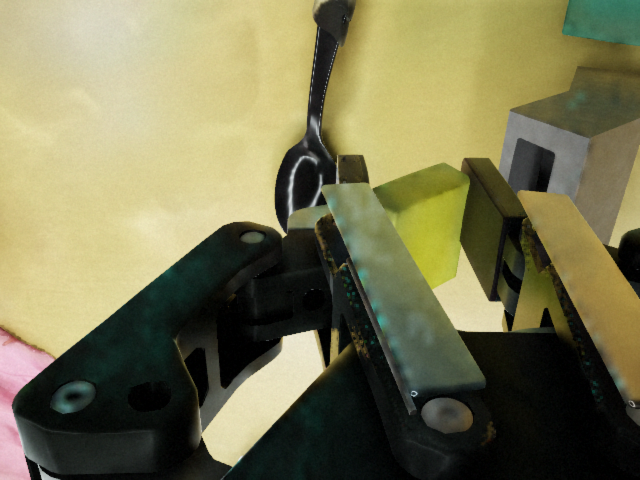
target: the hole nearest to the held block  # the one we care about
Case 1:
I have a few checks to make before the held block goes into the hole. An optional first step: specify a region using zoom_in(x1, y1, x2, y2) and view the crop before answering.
zoom_in(320, 50, 640, 370)
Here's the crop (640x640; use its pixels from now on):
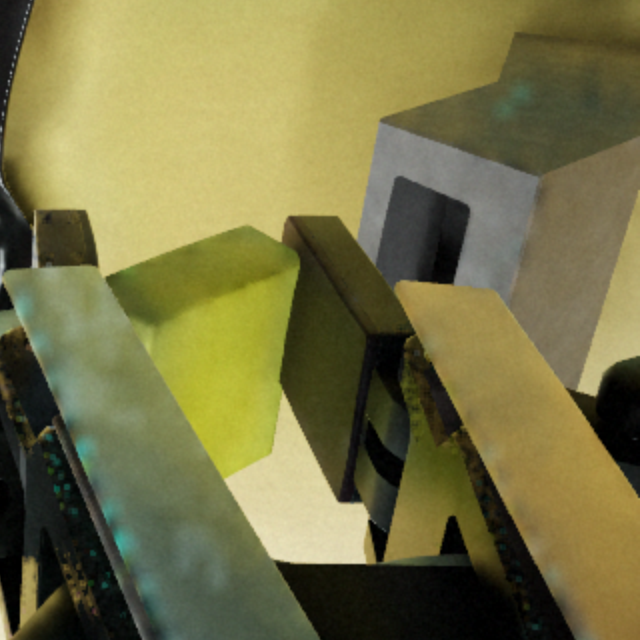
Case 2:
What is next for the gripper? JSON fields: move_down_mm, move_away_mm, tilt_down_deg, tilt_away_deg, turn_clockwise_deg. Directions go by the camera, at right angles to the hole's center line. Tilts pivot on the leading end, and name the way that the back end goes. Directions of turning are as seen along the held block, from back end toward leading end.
{"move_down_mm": 2.1, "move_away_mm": 6.2, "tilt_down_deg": -2, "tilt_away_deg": -1, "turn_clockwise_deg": -2}
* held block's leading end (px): (261, 339)
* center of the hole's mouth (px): (409, 290)
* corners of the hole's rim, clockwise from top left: (393, 173), (472, 203), (425, 402), (355, 366)
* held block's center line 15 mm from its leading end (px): (184, 376)
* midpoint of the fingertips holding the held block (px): (177, 281)
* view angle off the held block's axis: 47°
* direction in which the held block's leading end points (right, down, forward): [0.78, -0.34, 0.52]
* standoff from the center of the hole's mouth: 39.9 mm
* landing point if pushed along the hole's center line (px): (434, 265)
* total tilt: 2°
